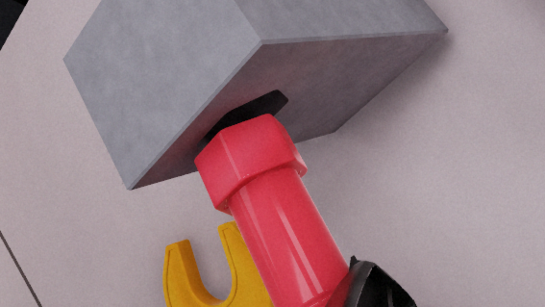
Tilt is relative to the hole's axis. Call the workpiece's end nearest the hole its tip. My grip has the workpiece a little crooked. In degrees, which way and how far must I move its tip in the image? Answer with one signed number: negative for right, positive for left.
4°
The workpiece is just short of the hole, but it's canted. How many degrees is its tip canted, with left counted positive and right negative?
-4°
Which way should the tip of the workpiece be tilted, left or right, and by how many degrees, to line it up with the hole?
Left, 4 degrees
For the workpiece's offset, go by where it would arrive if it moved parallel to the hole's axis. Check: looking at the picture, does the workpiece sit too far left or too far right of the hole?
Too far left
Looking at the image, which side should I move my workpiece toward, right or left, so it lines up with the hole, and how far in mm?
Right, 3 mm
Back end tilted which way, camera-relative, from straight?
Toward the camera.
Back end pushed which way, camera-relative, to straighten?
Away from the camera.
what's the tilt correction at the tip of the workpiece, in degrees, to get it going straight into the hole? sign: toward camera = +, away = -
+8°
